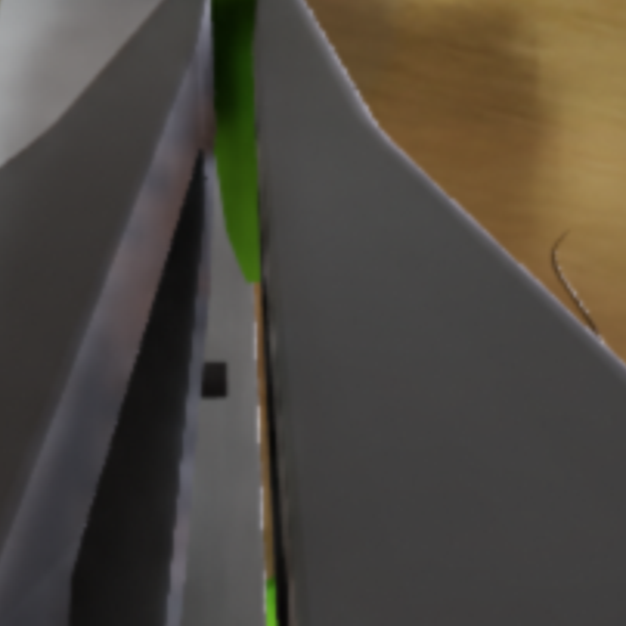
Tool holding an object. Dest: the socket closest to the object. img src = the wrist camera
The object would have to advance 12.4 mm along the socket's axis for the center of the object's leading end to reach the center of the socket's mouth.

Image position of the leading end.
(257,275)
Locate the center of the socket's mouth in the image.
(190,380)
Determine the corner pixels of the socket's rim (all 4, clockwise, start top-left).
(155,363), (227,361), (227,397), (153,399)
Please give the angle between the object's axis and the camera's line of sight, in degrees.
42 degrees
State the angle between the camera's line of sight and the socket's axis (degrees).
38 degrees
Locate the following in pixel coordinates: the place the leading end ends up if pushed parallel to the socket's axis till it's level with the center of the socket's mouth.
(256,361)
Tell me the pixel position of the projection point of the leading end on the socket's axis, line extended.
(188,293)
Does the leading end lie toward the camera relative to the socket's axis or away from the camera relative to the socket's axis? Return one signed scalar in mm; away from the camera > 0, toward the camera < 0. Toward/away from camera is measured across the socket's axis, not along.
2.1
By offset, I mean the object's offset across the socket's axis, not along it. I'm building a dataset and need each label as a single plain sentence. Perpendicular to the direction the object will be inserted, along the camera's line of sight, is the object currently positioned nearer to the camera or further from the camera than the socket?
It is positioned further from the camera.
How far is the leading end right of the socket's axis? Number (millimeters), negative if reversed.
6.9
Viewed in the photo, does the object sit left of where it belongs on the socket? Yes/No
No
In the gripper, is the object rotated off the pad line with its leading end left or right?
Right
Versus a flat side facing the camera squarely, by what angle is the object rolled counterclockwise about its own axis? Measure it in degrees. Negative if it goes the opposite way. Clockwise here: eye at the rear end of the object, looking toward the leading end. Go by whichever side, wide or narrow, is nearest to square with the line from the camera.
-5
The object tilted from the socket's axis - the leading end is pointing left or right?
Right
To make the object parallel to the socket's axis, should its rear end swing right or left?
Right
